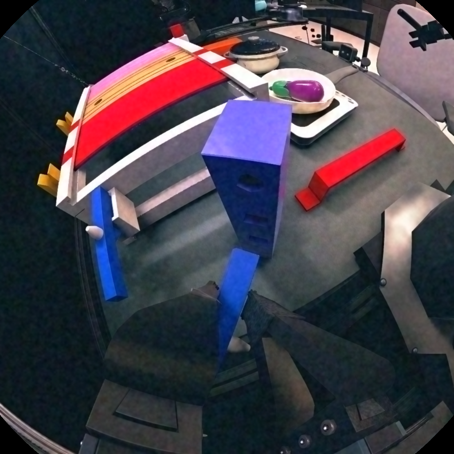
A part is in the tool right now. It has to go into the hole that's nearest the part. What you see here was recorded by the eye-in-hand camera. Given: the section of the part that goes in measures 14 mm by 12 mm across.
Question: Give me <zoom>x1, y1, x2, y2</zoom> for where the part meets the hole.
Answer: <zoom>180, 180, 350, 350</zoom>
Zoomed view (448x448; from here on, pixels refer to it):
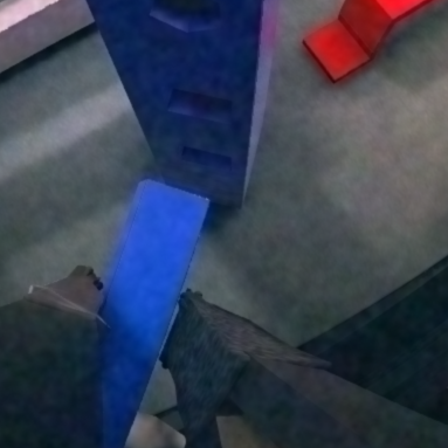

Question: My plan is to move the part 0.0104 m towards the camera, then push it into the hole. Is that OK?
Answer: No. That move goes the wrong way. Swing the part's rear end 6 degrees towards the camera, pivoting on its leading end. Twist it 19 degrees counterclockwise, as seen from its rear end. Move the part 0.0104 m away from the camera. Then push it straight in.

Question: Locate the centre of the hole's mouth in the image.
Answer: (197, 106)

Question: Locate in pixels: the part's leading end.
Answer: (173, 190)

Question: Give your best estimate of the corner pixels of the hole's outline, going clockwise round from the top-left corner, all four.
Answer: (159, 85), (232, 100), (231, 125), (166, 110)

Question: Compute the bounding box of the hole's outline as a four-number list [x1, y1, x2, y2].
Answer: [159, 85, 232, 125]

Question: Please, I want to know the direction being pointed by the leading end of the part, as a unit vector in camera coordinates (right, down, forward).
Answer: [0.32, -0.93, 0.19]

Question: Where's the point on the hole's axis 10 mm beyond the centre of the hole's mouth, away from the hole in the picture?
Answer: (186, 143)

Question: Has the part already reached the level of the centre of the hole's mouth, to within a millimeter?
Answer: no

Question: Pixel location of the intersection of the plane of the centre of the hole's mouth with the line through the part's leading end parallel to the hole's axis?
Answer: (202, 90)
